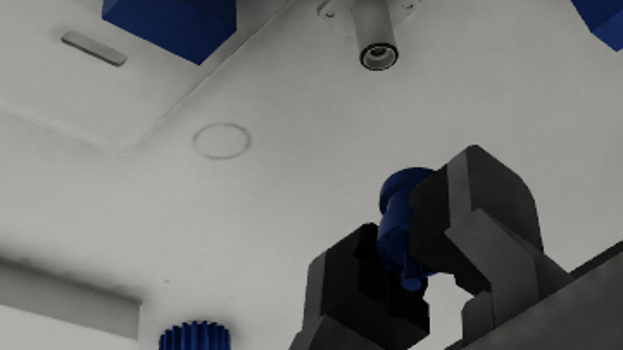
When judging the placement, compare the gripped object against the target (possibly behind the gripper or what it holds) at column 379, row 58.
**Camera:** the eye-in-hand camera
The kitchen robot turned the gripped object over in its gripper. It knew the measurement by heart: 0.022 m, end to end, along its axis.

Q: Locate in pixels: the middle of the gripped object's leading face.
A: (418, 194)
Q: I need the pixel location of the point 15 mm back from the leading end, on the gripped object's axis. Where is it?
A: (415, 252)
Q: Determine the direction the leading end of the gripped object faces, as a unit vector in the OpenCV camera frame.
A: [0.04, -0.53, 0.85]
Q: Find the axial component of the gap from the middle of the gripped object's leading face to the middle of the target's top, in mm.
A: 32.6
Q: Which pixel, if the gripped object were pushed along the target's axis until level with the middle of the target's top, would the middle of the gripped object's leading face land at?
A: (392, 72)
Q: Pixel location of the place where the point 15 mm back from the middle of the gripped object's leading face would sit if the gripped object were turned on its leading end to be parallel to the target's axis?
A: (432, 262)
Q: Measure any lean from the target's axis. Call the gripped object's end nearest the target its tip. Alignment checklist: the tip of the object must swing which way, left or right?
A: left
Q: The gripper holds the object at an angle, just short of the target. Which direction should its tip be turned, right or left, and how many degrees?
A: Left, 10 degrees
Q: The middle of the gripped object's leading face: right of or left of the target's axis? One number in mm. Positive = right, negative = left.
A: +2.1
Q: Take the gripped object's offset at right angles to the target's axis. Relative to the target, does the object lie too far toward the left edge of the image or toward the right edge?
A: It lies too far toward the right edge.
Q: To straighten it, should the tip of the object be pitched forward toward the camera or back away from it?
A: The tip should be pitched forward toward the camera.
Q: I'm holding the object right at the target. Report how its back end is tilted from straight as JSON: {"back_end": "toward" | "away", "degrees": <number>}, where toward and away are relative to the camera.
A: {"back_end": "toward", "degrees": 14}
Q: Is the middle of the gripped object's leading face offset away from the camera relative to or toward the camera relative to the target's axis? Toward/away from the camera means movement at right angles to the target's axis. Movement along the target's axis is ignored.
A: Away
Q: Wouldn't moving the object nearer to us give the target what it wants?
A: Yes
